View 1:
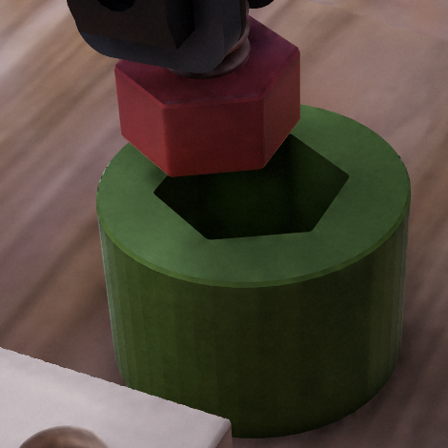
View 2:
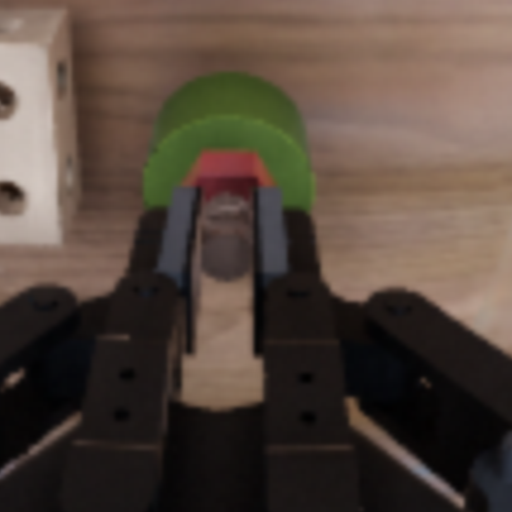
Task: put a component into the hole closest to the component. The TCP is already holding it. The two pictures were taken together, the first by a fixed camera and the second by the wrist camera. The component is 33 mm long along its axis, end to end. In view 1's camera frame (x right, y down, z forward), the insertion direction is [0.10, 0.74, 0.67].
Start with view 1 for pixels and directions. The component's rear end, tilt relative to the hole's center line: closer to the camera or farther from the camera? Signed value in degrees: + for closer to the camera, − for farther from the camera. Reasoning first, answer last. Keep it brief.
If it were straight, the component would be seen about 57° from end-on
It's seen about 56° from end-on
Its rear end leans 57 - 56 = 1° closer to the camera, so its leading end points farther from the camera
So: +1
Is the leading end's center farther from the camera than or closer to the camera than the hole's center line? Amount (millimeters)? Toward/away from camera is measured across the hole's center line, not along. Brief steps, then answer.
View 1: leading end at (210,129), hole at (251,184)
View 2: leading end at (228,188), hole at (228,194)
Let g be the gap along the axis, d the offset away from view 1's camera, and s the offset to the right in view 1
s ≈ -5.5 mm
In view 1 it looks 8.1 mm out along the axis: 0.82 g + 0.58 d + 0.01 s = 8.1
In view 2 it looks 0.1 mm across the axis (right is positive): 0.88 d + 0.47 s = 0.1
Solving: g = 7.8 mm, d = 3.1 mm
So: farther, 3.1 mm
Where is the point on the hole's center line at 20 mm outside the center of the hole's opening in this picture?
(247,64)
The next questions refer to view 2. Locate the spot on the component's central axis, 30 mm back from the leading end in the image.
(226,256)
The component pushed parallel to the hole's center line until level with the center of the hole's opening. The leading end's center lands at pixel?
(229,173)
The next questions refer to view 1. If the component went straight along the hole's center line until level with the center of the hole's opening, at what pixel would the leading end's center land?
(212,174)
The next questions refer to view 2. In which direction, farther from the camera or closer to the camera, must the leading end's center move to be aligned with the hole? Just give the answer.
farther
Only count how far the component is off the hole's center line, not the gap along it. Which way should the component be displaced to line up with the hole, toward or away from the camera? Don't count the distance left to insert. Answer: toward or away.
away
